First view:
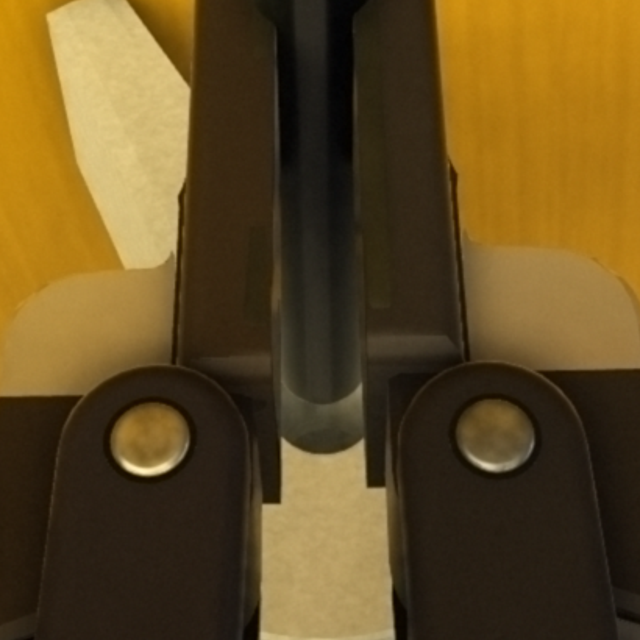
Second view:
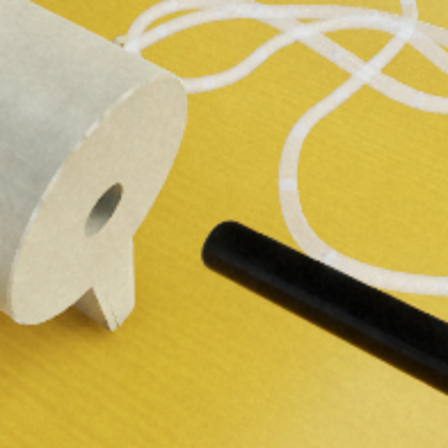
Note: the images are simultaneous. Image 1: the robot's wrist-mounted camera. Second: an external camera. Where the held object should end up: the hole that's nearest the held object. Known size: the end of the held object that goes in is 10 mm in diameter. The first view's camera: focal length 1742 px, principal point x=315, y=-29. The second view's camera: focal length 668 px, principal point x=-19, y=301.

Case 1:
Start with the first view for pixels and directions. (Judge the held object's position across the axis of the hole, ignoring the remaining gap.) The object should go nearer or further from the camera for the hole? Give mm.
Further, 8.6 mm.

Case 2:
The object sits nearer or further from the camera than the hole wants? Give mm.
Nearer, 8.6 mm.

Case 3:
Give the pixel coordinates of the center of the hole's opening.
x=323, y=406

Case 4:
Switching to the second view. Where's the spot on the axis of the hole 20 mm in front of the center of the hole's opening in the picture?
x=184, y=261

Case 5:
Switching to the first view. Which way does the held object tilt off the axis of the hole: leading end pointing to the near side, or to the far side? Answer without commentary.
far side

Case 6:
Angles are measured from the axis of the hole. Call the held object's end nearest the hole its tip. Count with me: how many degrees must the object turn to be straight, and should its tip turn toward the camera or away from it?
6 degrees, toward the camera.

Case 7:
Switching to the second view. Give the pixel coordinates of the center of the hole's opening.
x=103, y=210

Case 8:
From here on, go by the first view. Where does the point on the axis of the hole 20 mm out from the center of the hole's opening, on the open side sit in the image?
x=319, y=317

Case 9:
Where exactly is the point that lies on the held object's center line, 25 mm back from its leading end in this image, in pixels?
x=319, y=263

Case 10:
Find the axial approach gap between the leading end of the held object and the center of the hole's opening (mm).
22.6

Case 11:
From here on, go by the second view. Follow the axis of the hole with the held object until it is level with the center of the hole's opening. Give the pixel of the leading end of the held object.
x=111, y=179

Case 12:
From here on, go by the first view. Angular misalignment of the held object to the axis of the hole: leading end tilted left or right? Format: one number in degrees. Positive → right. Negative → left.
-1

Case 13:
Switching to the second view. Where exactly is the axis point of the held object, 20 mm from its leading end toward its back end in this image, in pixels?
x=313, y=291

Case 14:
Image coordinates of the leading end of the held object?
x=209, y=239

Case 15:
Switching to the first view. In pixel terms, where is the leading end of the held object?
x=322, y=371

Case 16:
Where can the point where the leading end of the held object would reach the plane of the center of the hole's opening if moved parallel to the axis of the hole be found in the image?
x=327, y=470

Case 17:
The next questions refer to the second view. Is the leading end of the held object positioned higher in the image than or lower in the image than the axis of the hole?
higher
